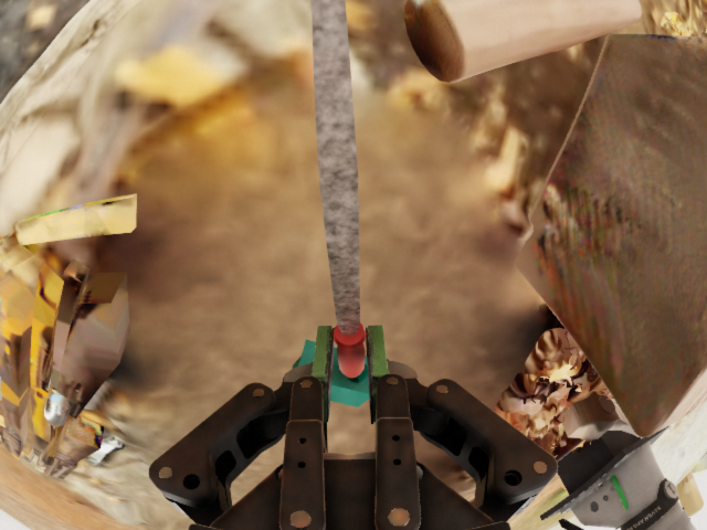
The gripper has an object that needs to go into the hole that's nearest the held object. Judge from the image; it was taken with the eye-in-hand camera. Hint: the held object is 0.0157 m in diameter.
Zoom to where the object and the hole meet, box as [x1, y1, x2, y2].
[300, 290, 420, 410]
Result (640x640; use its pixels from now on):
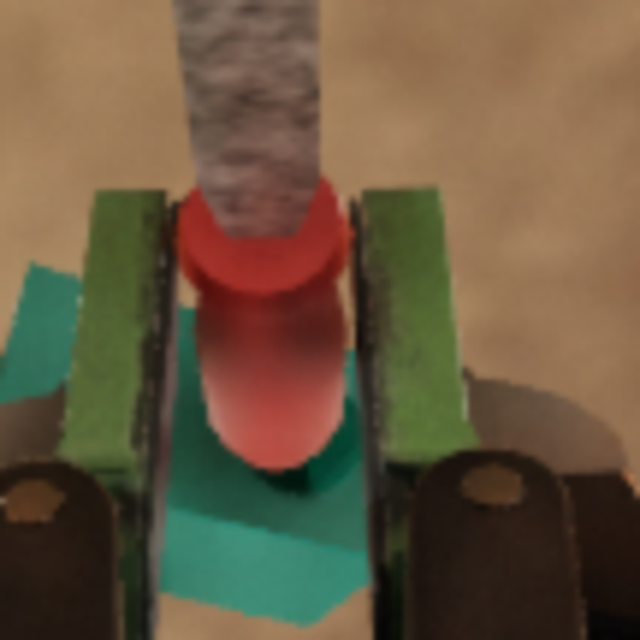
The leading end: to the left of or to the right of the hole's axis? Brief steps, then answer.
Leading end at (277, 423), hole at (298, 430)
Gap along the axis ≈ 4.2 mm
Pushed straight in, it lands at (268, 434)
Its miss has a component of 30.4 px left
Scale that way ≈ 7.89 px/mm
Offset = 30.4 / 7.89 = 3.9 mm
Answer: left
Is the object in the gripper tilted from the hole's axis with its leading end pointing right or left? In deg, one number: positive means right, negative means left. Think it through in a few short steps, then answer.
Leading end at (277, 423)
50 mm back along its center line: (264, 270)
If it were straight, that would be at (405, 256)
The difference has a component of 136.7 px left
At about 10.24 px/mm, that's 136.7 / 10.24 = 13.3 mm
Its rear end leans asin(13.3 / 50) = 15° that way, so its leading end points right
Answer: 15
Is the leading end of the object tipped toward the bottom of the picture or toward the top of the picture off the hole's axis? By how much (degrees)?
up, 2 degrees
